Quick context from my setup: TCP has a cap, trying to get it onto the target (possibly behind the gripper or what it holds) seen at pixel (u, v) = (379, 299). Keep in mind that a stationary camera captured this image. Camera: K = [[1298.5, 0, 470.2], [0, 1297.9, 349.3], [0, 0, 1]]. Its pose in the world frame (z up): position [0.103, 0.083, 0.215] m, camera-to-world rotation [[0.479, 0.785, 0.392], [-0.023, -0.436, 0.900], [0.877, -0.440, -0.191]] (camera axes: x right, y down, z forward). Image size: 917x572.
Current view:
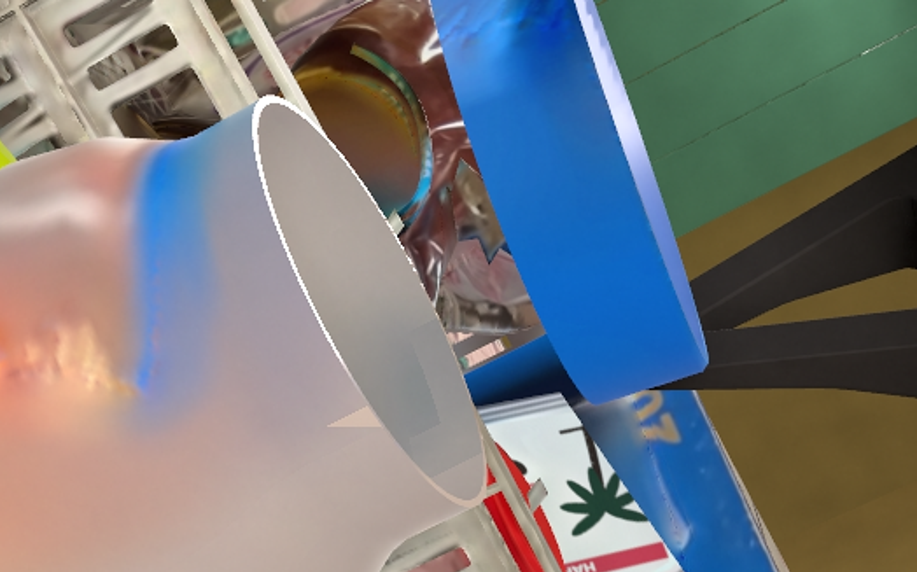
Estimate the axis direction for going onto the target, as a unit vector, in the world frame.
[0.00, 0.00, -1.00]
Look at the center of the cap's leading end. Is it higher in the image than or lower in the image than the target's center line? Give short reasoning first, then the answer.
Leading end at [520, 168], target at [379, 299]
Gap along the axis ≈ 29.0 mm
Pushed straight on, it lands at [361, 252]
Its miss has a component of 49.9 px up in the image
Scale that way ≈ 6.27 px/mm
Offset = 49.9 / 6.27 = 8.0 mm
Answer: higher
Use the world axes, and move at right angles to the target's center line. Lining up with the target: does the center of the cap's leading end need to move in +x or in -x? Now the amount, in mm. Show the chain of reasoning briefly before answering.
Move down in the image ≈ 8.0 mm, along [0.95, -0.32, 0.00]
Move away from the camera ≈ -4.3 mm, along [0.32, 0.95, 0.00]
x: 8.0 × 0.95 + -4.3 × 0.32 = 6.2 mm
Answer: +x, 6.2 mm
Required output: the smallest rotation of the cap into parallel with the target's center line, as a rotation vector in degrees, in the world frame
[-4, -7, 0]
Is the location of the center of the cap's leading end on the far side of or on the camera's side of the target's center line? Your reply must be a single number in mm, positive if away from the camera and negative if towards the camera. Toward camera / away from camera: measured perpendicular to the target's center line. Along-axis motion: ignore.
4.3
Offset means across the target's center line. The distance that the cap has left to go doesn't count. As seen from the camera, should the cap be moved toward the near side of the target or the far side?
near
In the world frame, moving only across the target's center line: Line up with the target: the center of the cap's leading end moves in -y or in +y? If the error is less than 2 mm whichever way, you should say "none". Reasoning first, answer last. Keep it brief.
Move down in the image ≈ 8.0 mm, along [0.95, -0.32, 0.00]
Move away from the camera ≈ -4.3 mm, along [0.32, 0.95, 0.00]
y: 8.0 × -0.32 + -4.3 × 0.95 = -6.6 mm
Answer: -y
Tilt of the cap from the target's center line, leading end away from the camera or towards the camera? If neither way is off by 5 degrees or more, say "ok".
ok
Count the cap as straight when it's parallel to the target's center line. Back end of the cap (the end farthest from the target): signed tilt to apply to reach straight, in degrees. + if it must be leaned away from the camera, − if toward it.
2°
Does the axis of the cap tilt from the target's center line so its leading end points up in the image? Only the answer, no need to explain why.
yes
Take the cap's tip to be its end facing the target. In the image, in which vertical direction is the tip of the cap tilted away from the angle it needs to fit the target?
Up
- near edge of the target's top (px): [324, 334]
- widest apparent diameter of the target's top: 457 px
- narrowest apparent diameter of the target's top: 109 px
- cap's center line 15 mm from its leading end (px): [611, 135]
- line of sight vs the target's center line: 76 degrees
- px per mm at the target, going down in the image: 6.3
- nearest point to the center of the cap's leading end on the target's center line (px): [541, 215]
